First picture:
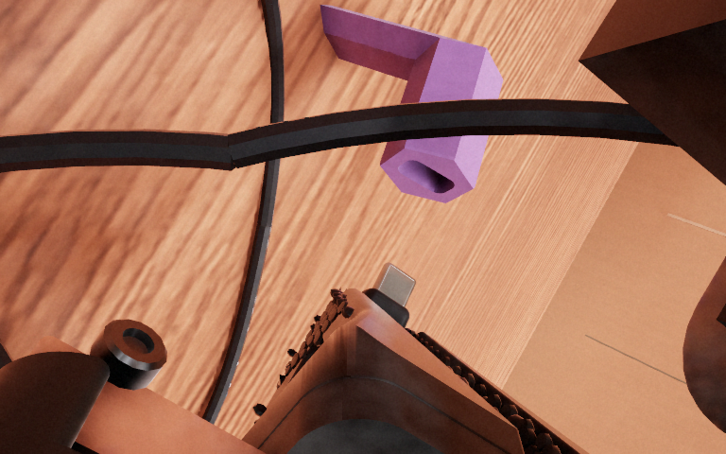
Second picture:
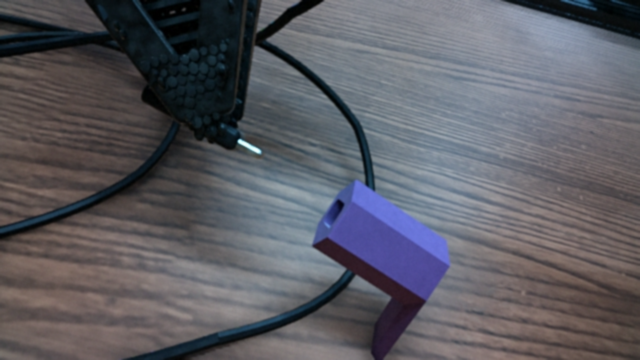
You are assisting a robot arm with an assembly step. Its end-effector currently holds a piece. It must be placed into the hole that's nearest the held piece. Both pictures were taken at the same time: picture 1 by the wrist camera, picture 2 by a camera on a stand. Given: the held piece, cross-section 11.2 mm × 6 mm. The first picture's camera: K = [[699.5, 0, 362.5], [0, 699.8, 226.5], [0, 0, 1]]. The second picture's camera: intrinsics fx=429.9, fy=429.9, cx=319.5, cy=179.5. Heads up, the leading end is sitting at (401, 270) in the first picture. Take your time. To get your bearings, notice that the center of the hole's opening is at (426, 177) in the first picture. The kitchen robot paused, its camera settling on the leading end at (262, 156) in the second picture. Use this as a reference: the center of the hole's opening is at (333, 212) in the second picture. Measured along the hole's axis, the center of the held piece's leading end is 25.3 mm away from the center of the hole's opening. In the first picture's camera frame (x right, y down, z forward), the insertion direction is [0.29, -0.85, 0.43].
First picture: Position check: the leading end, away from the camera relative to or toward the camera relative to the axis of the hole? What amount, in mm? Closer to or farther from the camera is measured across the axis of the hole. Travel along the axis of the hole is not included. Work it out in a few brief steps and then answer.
The first picture: leading end at (401, 270), hole at (426, 177)
The second picture: leading end at (262, 156), hole at (333, 212)
Let g be the gap along the axis, d the offset away from the first picture's camera, and s the offset to the right in the first picture
s ≈ 0.8 mm
In the first picture it looks 20.6 mm out along the axis: 0.86 g + 0.52 d = 20.6
In the second picture it looks -2.2 mm across the axis (down is positive): 0.93 d - 0.38 s = -2.2
Solving: g = 25.2 mm, d = -2.0 mm
Answer: 2.0 mm toward

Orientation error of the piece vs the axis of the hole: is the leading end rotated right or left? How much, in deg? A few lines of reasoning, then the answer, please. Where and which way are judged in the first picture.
Leading end at (401, 270)
10 mm back along its center line: (382, 311)
If it were straight, that would be at (388, 313)
The difference has a component of 6.8 px left
At about 4.84 px/mm, that's 6.8 / 4.84 = 1.4 mm
Its tail end leans asin(1.4 / 10) = 8° that way, so its leading end points right
Answer: 8° right

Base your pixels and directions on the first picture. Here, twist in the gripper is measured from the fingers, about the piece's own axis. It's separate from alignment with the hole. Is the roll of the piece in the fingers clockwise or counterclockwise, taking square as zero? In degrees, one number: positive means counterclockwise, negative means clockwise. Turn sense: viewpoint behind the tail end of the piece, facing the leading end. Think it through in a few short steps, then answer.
Across its leading end, its midline runs from (386, 260) to (416, 281)
Square in the fingers, that would run from (386, 260) to (416, 280)
So it's rolled about 1° clockwise
Answer: -1
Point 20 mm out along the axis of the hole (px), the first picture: (403, 252)
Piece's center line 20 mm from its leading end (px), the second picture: (198, 120)
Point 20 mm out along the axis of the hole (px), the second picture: (274, 173)
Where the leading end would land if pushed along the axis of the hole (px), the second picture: (337, 206)
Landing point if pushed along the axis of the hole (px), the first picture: (430, 173)

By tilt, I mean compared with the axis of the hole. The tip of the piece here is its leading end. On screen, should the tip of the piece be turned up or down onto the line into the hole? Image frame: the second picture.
down

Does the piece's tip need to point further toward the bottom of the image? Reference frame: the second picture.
Yes
